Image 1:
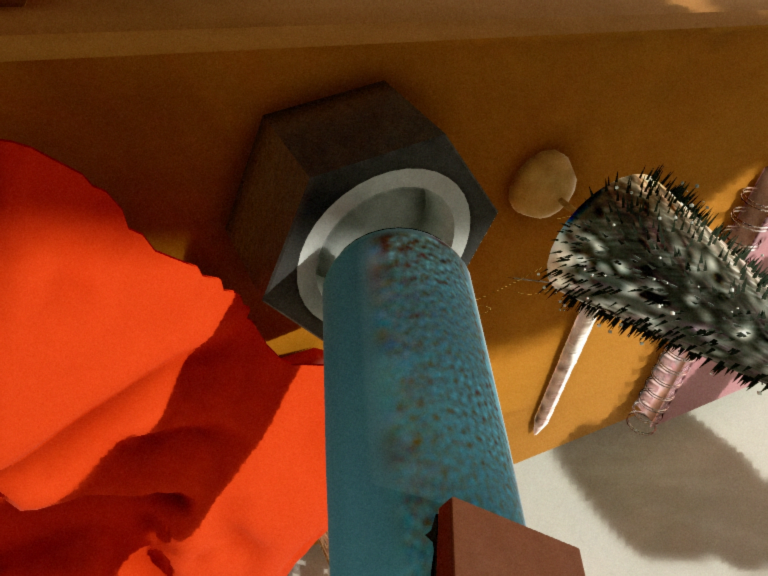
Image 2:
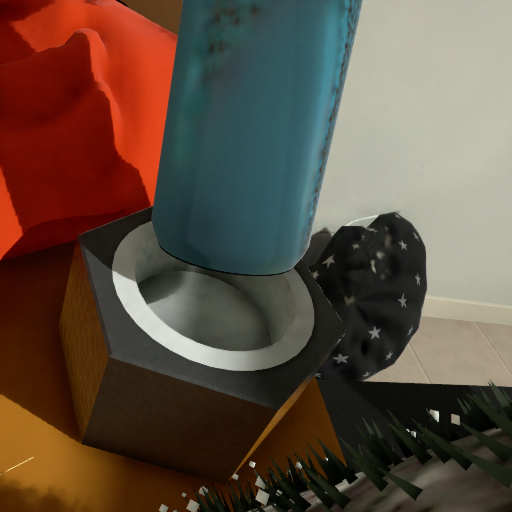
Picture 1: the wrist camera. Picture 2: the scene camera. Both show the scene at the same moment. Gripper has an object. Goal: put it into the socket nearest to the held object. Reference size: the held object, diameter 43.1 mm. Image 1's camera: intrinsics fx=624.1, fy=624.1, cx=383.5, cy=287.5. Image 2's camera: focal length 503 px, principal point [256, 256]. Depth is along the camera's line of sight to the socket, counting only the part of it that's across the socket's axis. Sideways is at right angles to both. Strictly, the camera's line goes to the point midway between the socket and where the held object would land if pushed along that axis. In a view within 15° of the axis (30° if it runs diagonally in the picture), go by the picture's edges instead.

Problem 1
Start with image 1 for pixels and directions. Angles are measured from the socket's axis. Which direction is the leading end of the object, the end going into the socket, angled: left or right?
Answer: right
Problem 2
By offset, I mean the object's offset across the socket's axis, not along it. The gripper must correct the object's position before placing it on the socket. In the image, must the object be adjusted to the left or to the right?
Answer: To the right
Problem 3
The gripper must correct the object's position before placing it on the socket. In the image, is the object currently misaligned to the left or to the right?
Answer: To the left
